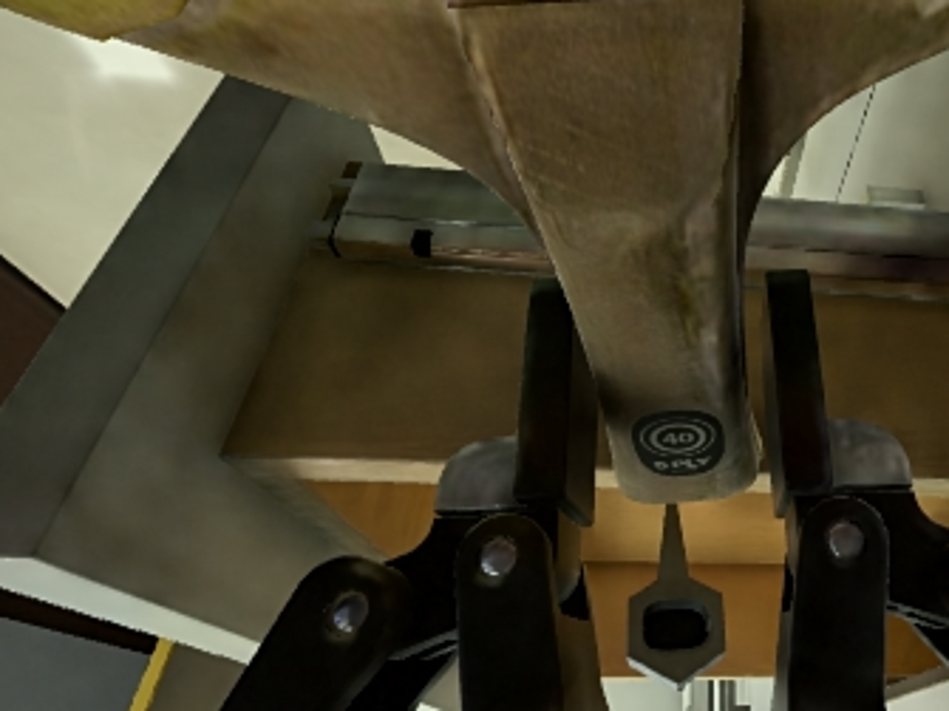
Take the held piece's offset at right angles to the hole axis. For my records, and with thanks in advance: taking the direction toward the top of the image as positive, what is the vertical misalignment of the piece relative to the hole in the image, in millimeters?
-4.9 mm
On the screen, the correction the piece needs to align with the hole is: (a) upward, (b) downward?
(a) upward
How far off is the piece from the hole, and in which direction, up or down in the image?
4.9 mm down
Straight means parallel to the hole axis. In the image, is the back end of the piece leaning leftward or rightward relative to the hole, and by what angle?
Leftward, 5.7°
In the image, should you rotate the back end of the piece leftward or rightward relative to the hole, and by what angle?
Rightward, 5.7°
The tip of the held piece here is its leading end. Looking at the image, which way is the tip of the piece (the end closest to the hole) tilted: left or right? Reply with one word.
right
